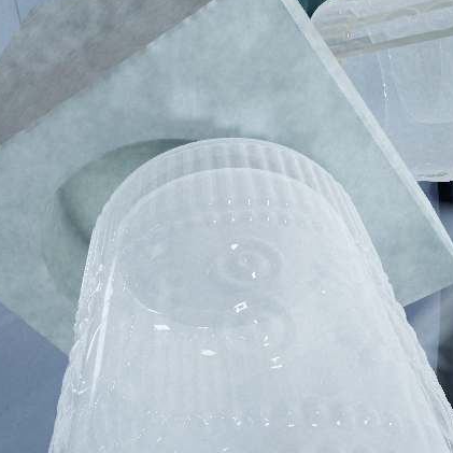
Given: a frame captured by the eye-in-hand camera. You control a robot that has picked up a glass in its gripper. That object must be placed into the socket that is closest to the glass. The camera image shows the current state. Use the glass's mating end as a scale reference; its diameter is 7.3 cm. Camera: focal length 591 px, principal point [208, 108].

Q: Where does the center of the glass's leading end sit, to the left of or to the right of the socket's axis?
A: right

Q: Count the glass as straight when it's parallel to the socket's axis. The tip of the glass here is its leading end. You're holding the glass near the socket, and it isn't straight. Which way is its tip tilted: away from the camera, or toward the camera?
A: toward

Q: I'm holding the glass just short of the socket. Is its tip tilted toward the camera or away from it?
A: Toward the camera.

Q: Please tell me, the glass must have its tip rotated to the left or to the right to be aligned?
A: To the right.

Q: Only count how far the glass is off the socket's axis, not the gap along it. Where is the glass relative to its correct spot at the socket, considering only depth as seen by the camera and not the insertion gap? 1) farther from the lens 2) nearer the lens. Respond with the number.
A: 2

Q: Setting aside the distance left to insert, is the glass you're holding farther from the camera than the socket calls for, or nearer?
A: Nearer

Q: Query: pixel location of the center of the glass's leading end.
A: [224, 237]

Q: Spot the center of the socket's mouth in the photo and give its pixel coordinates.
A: [173, 249]

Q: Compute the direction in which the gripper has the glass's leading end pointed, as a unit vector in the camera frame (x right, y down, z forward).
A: [-0.06, -0.52, 0.85]

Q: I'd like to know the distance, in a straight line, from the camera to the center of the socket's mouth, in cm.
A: 17.2 cm

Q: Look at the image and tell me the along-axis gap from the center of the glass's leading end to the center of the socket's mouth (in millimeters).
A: 2 mm

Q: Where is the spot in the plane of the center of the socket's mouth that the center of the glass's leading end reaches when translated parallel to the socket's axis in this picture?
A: [224, 233]
